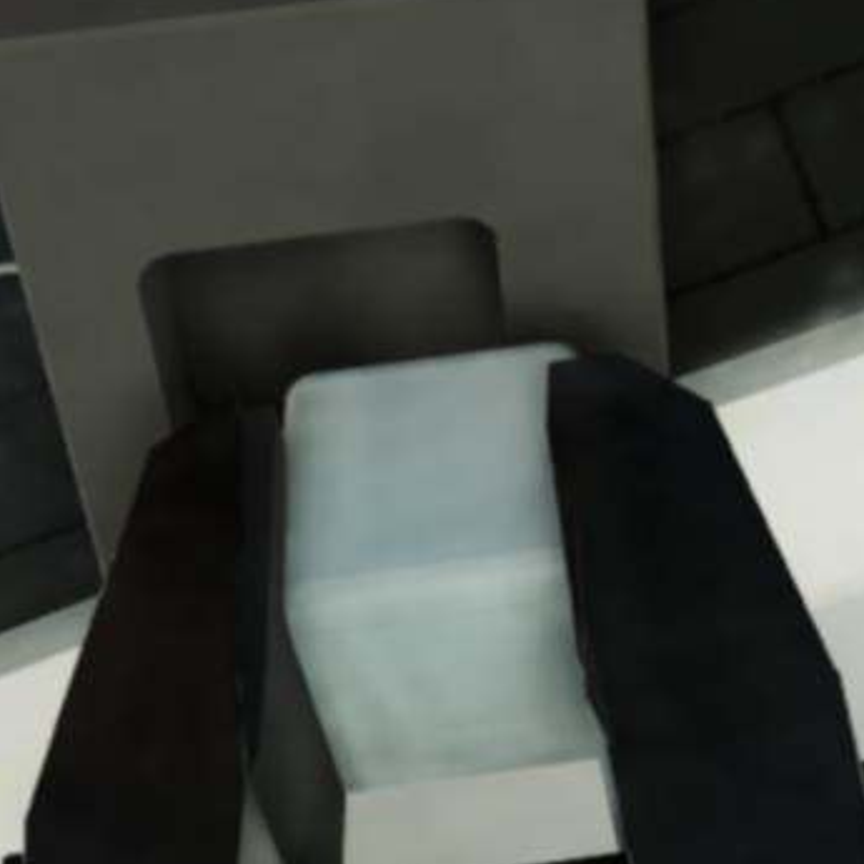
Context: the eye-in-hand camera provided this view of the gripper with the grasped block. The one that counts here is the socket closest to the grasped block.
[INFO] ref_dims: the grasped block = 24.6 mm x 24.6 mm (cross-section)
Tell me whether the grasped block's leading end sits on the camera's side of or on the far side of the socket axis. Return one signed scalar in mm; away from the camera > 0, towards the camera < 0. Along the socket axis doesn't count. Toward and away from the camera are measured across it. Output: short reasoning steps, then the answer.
Leading end at [450, 447], socket at [338, 375]
Gap along the axis ≈ 4.5 mm
Pushed straight in, it lands at [447, 411]
Its miss has a component of 43.8 px away from the camera
Scale that way ≈ 8.91 px/mm
Offset = 43.8 / 8.91 = 4.9 mm
So: 4.9

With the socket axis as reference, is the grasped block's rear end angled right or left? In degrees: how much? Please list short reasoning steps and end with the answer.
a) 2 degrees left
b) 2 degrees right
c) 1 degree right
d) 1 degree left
Leading end at [450, 447]
20 mm back along its center line: [458, 643]
If it were straight, that would be at [465, 626]
The difference has a component of 8.1 px left
At about 13.07 px/mm, that's 8.1 / 13.07 = 0.6 mm
Its rear end leans asin(0.6 / 20) = 2° that way, so its leading end points right
So: a

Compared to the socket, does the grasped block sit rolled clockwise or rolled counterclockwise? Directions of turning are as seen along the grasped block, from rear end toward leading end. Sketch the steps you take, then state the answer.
Across its leading end, its midline runs from [310, 465] to [590, 428]
Matched to the socket, that would run from [309, 462] to [590, 432]
So it's rolled about 2° counterclockwise
So: counterclockwise
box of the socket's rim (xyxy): [130, 212, 526, 525]
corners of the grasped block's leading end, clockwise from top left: [283, 366], [575, 327], [603, 521], [335, 556]
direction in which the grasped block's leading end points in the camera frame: [-0.08, -0.57, 0.82]
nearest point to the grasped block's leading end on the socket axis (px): [339, 410]
